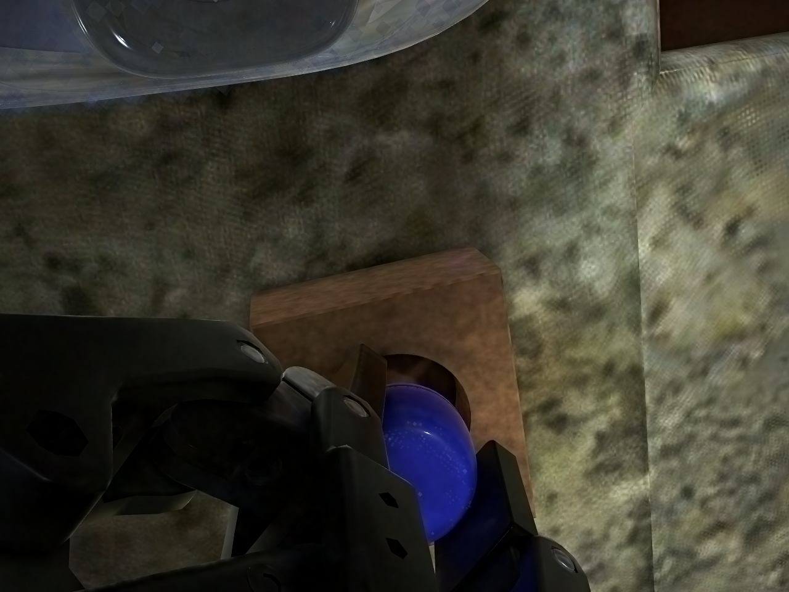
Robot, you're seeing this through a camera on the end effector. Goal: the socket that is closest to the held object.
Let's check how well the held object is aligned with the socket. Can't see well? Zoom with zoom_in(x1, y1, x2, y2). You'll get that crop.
zoom_in(290, 262, 620, 592)
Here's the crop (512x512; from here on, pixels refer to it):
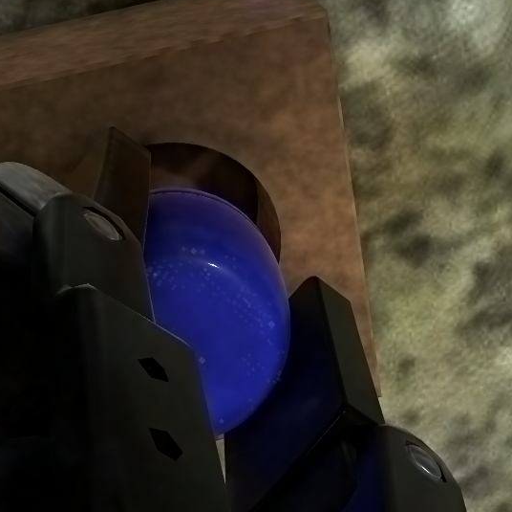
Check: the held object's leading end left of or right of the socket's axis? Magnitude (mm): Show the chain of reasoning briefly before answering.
Leading end at [173, 278], socket at [164, 255]
Gap along the axis ≈ 7.4 mm
Pushed straight in, it lands at [165, 255]
Its miss has a component of 0.2 px right
Scale that way ≈ 6.59 px/mm
Offset = 0.2 / 6.59 = 0.0 mm
Final answer: 0.0 mm
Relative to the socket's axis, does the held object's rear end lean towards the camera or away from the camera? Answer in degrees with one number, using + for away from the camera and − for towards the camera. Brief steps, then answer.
Leading end at [173, 278]
10 mm back along its center line: [174, 307]
If it were straight, that would be at [186, 312]
The difference has a component of 8.6 px towards the camera
At about 6.39 px/mm, that's 8.6 / 6.39 = 1.3 mm
Its rear end leans asin(1.3 / 10) = 7° that way, so its leading end points away from the camera
Final answer: -7
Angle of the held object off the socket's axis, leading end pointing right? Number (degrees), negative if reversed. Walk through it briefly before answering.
Leading end at [173, 278]
10 mm back along its center line: [174, 307]
If it were straight, that would be at [186, 312]
The difference has a component of 10.1 px left
At about 7.29 px/mm, that's 10.1 / 7.29 = 1.4 mm
Its rear end leans asin(1.4 / 10) = 8° that way, so its leading end points right
Final answer: 8
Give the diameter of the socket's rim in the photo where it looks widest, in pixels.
241 px
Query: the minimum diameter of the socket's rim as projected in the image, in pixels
213 px
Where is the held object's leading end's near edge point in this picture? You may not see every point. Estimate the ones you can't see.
[141, 187]
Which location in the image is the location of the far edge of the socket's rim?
[202, 353]
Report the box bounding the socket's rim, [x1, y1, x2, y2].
[45, 142, 280, 360]
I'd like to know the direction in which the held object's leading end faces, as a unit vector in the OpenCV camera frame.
[0.01, -0.21, 0.98]
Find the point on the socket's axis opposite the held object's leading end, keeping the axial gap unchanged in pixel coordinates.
[173, 278]
